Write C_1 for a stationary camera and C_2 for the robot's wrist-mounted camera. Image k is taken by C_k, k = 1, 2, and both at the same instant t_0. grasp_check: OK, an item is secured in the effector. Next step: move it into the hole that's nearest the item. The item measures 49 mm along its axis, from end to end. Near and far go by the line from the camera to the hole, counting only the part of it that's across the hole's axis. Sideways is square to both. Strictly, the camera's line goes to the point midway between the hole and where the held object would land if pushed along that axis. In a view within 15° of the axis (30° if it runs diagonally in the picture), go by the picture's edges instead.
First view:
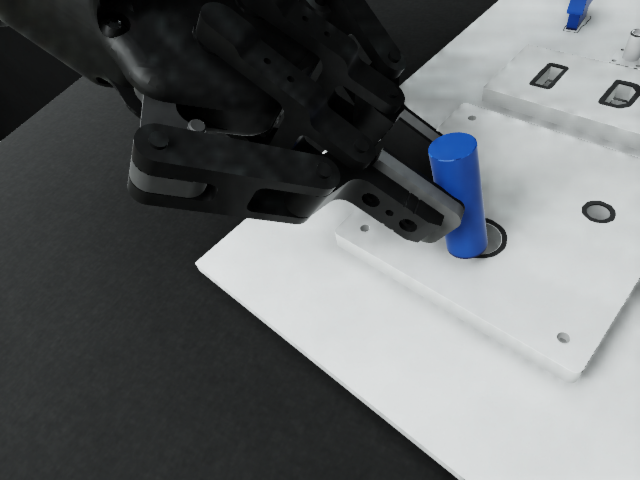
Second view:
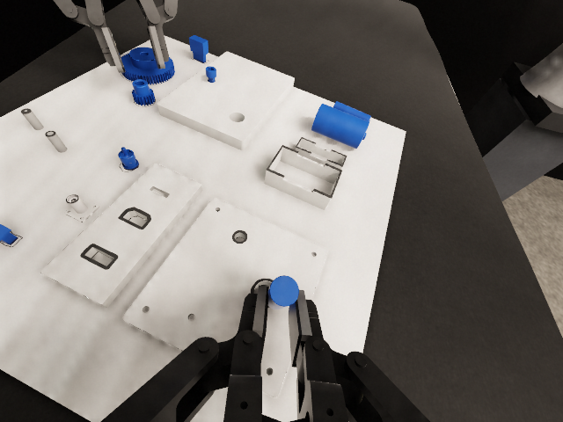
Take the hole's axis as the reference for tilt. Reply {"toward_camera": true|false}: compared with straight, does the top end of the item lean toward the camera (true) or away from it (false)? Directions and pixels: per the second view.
{"toward_camera": true}

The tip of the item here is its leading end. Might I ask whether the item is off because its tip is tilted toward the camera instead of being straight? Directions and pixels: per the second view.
No

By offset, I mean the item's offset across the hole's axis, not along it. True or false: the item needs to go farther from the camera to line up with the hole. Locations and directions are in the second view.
True

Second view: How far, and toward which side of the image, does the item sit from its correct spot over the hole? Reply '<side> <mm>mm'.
right 8.6mm

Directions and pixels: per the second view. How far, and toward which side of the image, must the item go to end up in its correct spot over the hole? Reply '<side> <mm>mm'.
left 8.6mm

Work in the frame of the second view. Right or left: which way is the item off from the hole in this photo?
It's off to the right.
